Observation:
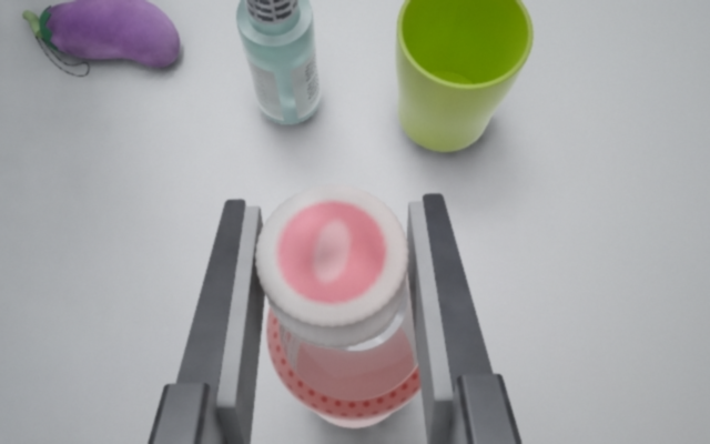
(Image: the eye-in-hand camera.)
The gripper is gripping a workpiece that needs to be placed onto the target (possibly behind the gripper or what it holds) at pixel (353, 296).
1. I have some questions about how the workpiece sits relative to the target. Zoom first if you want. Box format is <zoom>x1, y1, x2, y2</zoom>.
<zoom>210, 164, 490, 444</zoom>
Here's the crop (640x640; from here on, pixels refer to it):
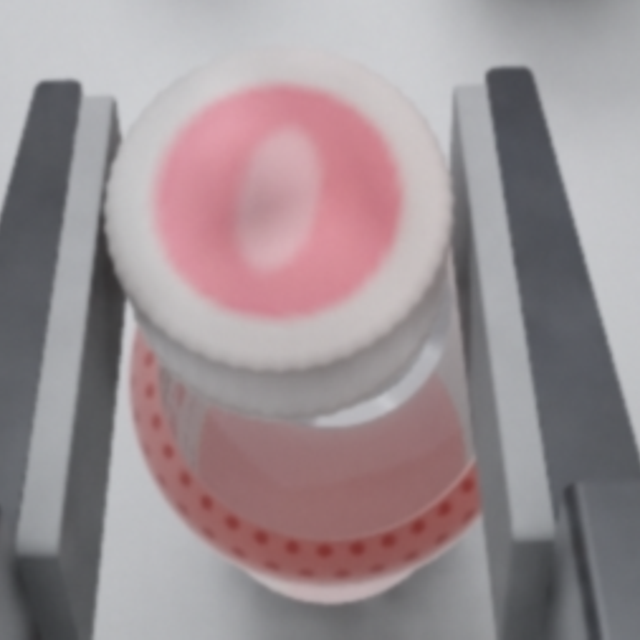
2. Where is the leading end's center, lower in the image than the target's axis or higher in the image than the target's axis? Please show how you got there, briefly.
Leading end at [287, 264], target at [328, 301]
Gap along the axis ≈ 42.2 mm
Pushed straight on, it lands at [295, 345]
Its miss has a component of 44.1 px down in the image
Scale that way ≈ 8.09 px/mm
Offset = 44.1 / 8.09 = 5.5 mm
Final answer: lower
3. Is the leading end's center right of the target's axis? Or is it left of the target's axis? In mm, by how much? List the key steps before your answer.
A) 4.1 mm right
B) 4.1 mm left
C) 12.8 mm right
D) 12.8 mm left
Leading end at [287, 264], target at [328, 301]
Gap along the axis ≈ 42.2 mm
Pushed straight on, it lands at [295, 345]
Its miss has a component of 33.7 px left
Scale that way ≈ 8.15 px/mm
Offset = 33.7 / 8.15 = 4.1 mm
Final answer: B
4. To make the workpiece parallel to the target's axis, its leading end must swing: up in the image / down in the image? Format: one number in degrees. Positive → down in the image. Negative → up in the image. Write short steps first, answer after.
Leading end at [287, 264]
10 mm back along its center line: [282, 229]
If it were straight, that would be at [284, 237]
The difference has a component of 8.0 px up in the image
At about 10.96 px/mm, that's 8.0 / 10.96 = 0.7 mm
Its upper end leans asin(0.7 / 10) = 4° that way, so its leading end points down in the image
Final answer: -4
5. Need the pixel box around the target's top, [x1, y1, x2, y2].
[205, 182, 451, 426]
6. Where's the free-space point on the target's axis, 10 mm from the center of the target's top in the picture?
[329, 283]
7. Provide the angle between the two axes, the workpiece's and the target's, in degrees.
4°
